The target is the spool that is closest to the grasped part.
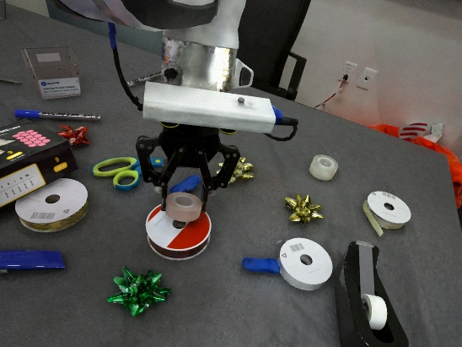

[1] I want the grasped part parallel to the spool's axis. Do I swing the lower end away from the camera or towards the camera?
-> Away
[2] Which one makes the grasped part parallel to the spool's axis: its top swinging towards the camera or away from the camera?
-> Towards
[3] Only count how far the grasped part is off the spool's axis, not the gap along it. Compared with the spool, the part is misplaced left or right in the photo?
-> Right
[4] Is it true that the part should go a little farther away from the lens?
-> No
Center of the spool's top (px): (179, 223)
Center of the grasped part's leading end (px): (182, 211)
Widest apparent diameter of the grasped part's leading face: 36 px
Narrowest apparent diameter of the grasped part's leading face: 19 px
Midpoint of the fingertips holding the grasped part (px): (183, 210)
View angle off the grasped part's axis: 57 degrees
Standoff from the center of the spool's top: 18.2 mm
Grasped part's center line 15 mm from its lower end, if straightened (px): (182, 205)
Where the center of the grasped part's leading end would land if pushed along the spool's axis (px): (181, 219)
